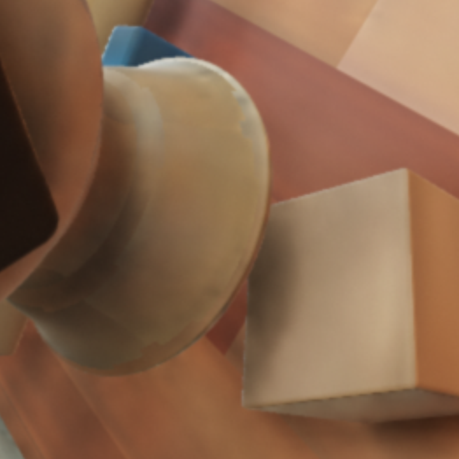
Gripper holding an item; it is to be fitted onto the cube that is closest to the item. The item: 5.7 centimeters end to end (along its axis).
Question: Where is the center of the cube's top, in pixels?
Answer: [323, 287]
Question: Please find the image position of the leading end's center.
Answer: [148, 211]
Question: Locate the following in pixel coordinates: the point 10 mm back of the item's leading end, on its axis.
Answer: [87, 190]
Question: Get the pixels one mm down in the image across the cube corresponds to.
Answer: 7.5
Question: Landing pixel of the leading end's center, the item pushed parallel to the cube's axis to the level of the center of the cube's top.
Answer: [252, 248]
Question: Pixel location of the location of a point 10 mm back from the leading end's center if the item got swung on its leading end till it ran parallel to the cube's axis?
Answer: [83, 188]
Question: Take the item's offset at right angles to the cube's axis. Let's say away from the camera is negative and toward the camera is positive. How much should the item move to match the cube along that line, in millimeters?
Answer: +15.3 mm
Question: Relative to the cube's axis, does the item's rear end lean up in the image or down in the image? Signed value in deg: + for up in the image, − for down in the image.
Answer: 0
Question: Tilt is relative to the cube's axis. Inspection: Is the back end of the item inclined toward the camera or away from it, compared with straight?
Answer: The back end is inclined 5° toward the camera.
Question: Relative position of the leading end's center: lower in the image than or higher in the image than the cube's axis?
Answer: Higher
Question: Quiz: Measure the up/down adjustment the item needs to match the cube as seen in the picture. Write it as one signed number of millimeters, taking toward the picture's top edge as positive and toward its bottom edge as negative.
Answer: -1.9 mm
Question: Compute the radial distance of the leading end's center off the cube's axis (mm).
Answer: 15.5 mm
